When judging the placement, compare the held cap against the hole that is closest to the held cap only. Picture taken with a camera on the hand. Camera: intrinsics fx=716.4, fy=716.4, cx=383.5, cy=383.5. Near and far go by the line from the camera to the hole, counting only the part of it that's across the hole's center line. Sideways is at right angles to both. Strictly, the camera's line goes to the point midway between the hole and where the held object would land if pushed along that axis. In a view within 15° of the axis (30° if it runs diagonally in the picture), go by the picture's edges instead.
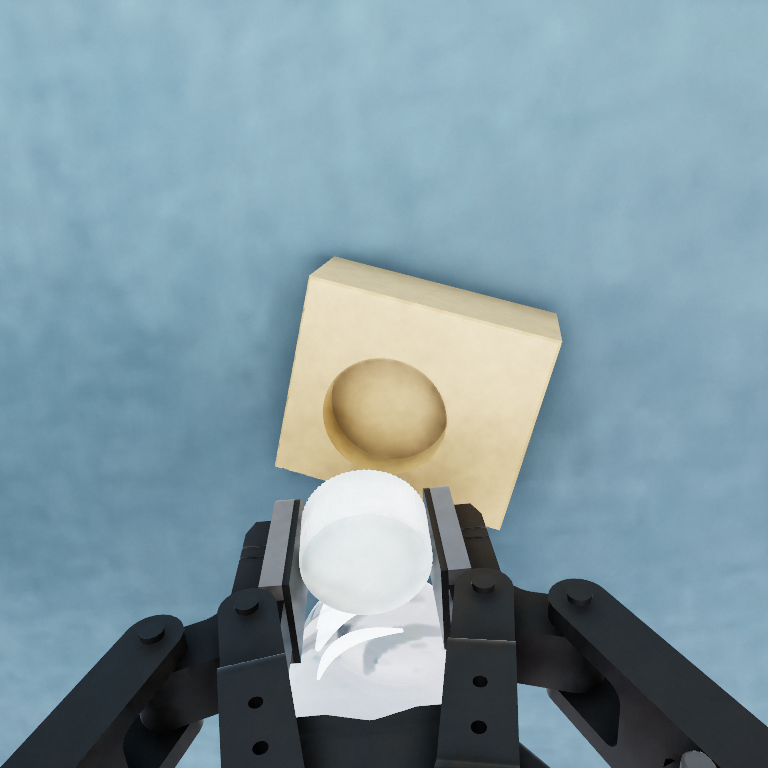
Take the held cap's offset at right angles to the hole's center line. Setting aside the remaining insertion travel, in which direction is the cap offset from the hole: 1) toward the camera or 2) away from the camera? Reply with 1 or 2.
2
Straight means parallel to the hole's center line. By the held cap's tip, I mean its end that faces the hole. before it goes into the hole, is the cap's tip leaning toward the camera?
yes
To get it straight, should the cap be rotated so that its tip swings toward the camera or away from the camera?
Away from the camera
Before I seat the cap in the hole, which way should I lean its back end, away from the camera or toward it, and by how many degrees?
Toward the camera, by 2 degrees.
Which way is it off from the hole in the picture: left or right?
Right
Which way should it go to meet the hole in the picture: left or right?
Left
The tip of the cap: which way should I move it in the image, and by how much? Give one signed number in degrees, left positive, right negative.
-14°
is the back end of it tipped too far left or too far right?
right
